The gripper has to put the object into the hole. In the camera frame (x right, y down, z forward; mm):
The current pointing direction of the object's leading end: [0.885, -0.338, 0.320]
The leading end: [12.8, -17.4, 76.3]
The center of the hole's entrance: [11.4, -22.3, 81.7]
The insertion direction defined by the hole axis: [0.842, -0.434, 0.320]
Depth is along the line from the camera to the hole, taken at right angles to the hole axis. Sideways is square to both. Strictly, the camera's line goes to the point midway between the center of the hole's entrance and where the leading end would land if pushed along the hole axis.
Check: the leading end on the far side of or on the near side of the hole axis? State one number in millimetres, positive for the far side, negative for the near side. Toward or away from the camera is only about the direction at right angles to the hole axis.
-5.6
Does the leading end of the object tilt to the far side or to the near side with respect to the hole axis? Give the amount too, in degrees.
1° to the near side
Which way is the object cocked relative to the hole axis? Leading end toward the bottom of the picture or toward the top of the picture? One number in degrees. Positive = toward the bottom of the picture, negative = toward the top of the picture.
+6
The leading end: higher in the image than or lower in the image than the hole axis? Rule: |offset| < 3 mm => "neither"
lower
